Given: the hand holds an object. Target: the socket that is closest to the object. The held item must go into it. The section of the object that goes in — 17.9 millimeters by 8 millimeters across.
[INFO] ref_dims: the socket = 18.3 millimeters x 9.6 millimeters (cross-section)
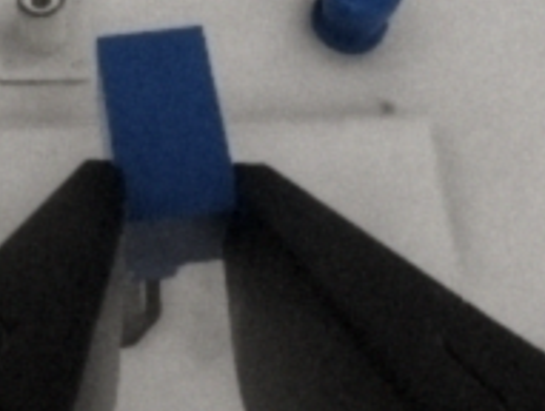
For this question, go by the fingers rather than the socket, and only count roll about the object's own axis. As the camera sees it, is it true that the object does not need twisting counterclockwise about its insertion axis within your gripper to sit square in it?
Yes

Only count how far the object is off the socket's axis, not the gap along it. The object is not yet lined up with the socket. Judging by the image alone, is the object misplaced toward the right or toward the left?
Toward the right

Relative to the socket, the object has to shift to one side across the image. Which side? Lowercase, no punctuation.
left

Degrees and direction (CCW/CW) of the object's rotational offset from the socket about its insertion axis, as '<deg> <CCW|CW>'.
4 CCW

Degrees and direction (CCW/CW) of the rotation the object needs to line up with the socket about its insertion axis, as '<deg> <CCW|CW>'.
4 CW

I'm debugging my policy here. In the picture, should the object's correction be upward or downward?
Upward
